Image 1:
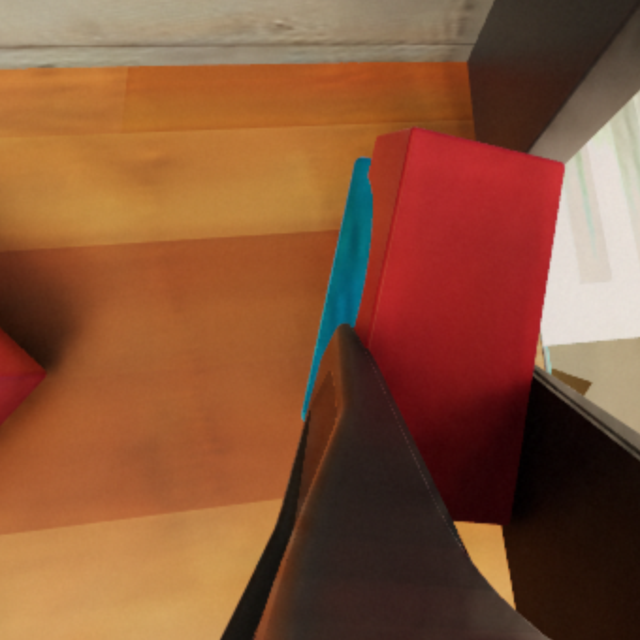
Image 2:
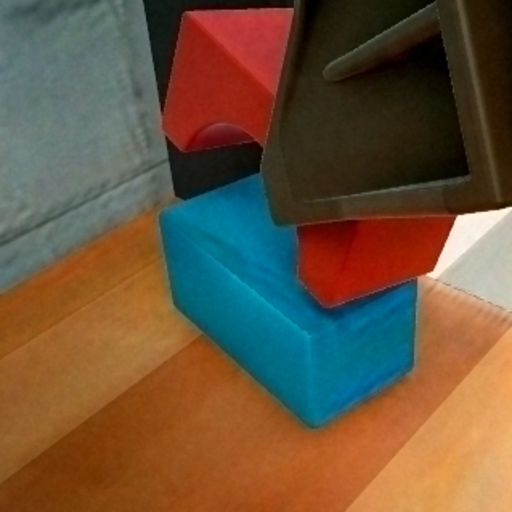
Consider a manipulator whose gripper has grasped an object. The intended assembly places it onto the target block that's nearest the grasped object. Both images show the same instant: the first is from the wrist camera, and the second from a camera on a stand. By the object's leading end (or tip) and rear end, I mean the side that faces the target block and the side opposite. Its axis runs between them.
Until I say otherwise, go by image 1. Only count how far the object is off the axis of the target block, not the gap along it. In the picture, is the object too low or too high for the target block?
It's too low in the picture.
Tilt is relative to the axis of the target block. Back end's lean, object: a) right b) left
a
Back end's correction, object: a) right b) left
b
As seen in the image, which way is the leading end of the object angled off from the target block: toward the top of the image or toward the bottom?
top
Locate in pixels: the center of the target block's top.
(396, 288)
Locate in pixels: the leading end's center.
(413, 292)
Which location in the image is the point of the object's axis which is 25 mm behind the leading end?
(452, 318)
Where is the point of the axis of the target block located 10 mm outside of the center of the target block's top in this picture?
(400, 284)
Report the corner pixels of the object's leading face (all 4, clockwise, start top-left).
(376, 134), (504, 164), (452, 458), (307, 442)
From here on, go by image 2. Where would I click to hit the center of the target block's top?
(284, 240)
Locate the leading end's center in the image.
(296, 201)
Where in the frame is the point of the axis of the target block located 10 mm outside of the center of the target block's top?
(281, 202)
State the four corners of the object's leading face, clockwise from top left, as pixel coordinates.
(158, 129), (273, 113), (434, 273), (325, 311)
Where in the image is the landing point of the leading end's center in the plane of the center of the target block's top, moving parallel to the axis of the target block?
(298, 237)
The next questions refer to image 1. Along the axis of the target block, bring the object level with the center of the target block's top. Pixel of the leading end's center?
(408, 297)
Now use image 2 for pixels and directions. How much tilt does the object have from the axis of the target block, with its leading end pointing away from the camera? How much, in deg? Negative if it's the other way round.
5
